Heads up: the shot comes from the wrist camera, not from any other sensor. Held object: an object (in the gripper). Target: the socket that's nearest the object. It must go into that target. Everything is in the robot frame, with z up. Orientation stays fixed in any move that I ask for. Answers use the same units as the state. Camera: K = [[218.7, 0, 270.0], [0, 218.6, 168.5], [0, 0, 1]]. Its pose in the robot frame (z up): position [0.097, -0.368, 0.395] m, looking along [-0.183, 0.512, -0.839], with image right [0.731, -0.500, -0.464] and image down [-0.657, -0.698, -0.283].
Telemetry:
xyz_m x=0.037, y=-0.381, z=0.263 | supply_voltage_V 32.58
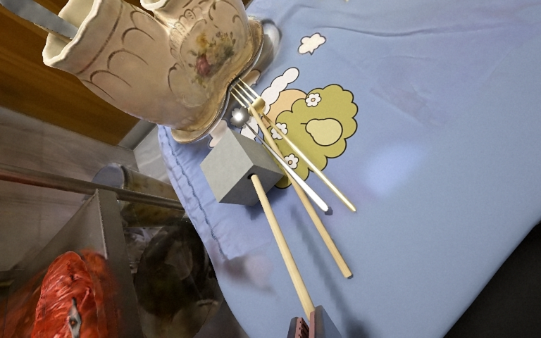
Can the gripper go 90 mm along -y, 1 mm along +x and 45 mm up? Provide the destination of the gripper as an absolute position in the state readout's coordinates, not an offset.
x=0.038, y=-0.471, z=0.308
